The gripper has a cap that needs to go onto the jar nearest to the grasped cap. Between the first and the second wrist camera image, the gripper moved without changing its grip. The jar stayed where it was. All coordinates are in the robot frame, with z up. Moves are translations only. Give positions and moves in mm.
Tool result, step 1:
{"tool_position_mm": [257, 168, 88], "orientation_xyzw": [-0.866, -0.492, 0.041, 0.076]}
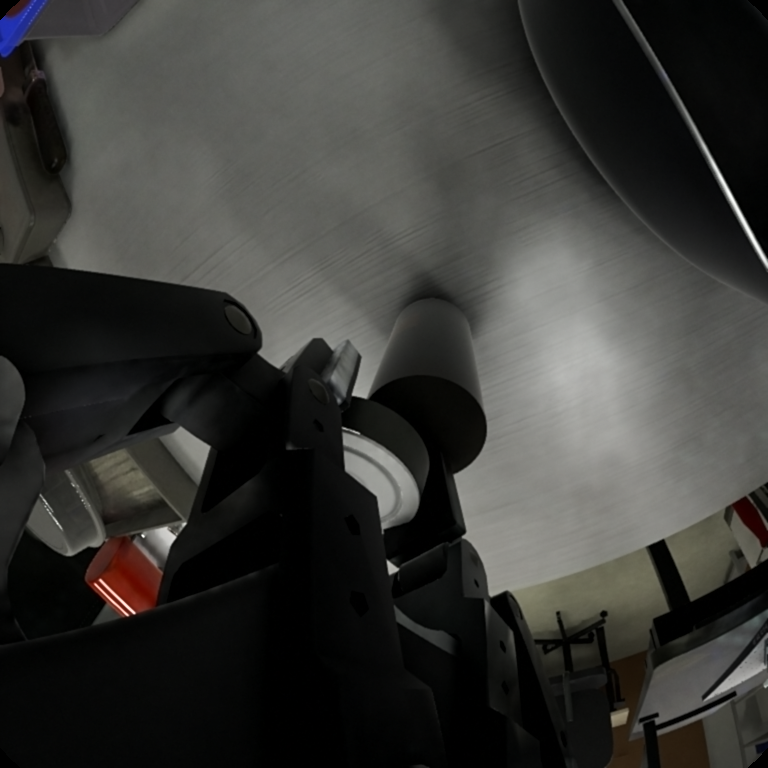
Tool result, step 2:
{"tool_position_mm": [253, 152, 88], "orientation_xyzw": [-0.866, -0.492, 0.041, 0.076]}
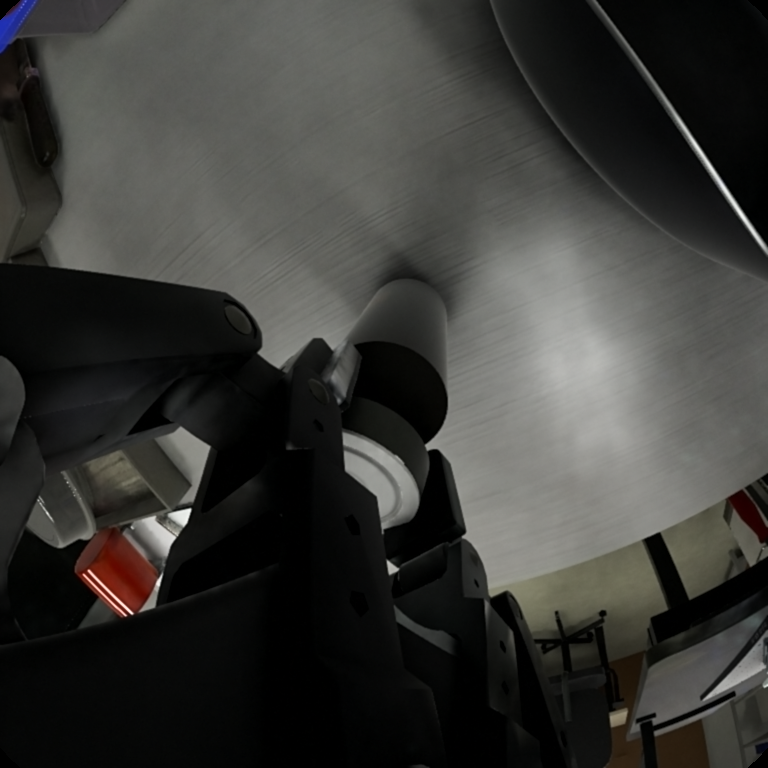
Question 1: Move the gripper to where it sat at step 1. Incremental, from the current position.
[4, 16, 0]
